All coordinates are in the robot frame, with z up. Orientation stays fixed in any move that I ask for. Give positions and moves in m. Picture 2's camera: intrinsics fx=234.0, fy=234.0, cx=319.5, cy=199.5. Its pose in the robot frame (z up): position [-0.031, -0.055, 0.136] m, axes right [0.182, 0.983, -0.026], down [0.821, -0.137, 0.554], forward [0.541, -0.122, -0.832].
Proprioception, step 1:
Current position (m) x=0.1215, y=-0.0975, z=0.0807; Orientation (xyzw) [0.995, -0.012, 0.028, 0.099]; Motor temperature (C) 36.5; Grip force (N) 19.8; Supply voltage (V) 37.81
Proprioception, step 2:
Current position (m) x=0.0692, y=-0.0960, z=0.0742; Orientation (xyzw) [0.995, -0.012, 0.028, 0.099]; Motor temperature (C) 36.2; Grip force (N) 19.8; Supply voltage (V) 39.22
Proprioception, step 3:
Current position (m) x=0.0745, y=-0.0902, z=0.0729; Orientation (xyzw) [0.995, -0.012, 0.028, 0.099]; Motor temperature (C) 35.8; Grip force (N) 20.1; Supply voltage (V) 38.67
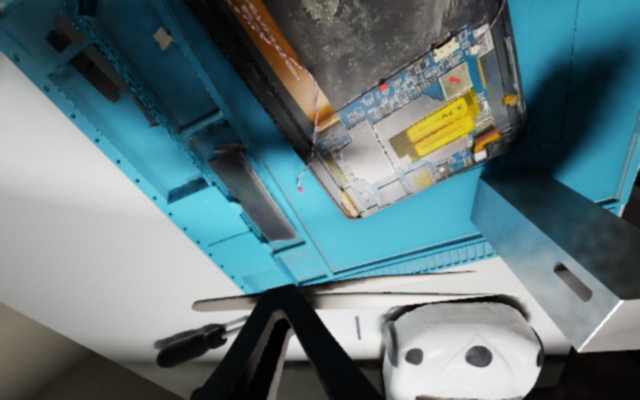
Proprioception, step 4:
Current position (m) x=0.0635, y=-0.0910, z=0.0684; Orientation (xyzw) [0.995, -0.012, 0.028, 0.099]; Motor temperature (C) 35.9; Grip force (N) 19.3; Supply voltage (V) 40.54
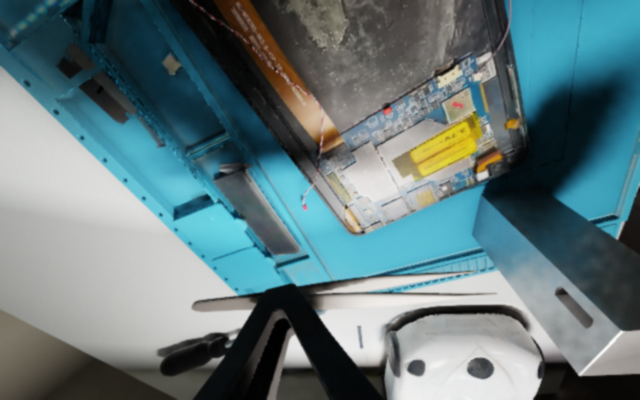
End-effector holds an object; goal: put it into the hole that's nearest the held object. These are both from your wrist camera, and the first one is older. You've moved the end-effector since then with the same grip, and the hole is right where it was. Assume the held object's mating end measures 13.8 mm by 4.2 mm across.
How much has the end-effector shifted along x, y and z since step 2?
x=-0.0057, y=0.0050, z=-0.0058

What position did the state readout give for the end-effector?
x=0.0635, y=-0.0910, z=0.0684

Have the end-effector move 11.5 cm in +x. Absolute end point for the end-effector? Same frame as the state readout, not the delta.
x=0.1785, y=-0.0910, z=0.0684
